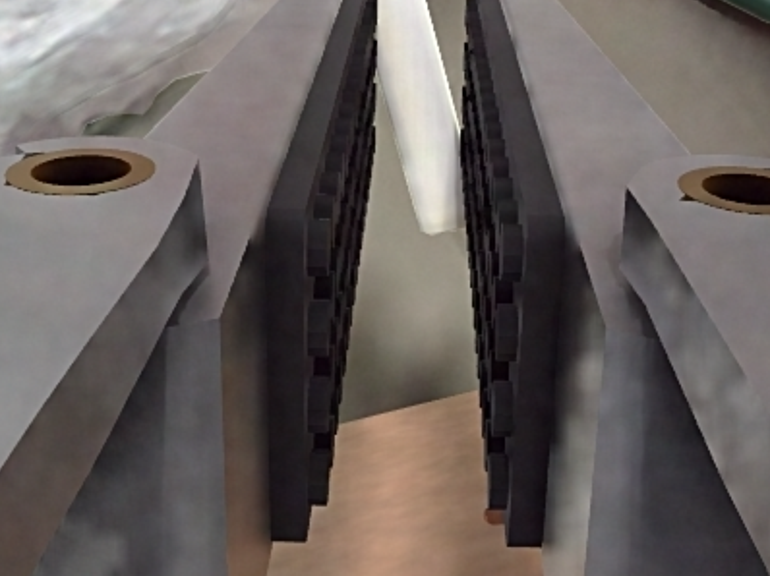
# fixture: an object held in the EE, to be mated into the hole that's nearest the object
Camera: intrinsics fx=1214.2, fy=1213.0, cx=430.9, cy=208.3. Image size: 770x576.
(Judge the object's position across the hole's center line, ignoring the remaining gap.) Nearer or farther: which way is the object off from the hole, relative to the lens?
Nearer
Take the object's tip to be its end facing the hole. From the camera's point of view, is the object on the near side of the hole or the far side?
The near side.
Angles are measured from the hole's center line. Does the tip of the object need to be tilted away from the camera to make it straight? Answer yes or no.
no
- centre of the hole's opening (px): (526, 506)
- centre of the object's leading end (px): (452, 224)
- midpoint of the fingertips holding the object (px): (419, 75)
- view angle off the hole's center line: 71°
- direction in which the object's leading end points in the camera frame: [0.26, 0.93, 0.26]
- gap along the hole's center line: 3.54 cm
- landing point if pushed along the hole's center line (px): (528, 517)
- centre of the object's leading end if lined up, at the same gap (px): (452, 221)
